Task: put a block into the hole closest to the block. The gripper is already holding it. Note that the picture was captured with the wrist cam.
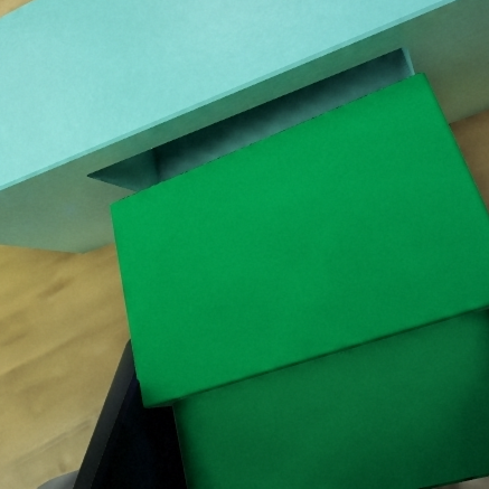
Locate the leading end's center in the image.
(280, 169)
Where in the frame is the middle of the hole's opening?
(261, 138)
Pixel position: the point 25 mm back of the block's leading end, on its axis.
(317, 288)
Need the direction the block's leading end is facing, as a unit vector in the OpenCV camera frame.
[-0.23, -0.88, 0.42]
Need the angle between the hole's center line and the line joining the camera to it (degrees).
70
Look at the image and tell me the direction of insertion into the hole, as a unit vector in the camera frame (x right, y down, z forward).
[-0.24, -0.92, 0.31]
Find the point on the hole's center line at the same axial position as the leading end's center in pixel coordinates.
(270, 172)
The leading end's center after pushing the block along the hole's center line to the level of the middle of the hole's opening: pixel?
(271, 135)
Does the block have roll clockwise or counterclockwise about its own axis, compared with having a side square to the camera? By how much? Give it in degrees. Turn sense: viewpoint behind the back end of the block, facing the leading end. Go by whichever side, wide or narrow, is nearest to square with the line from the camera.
13° counterclockwise
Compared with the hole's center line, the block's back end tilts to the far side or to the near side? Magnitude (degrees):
7° to the near side
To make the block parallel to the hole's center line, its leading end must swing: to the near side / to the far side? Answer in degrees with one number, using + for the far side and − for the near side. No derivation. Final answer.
-7
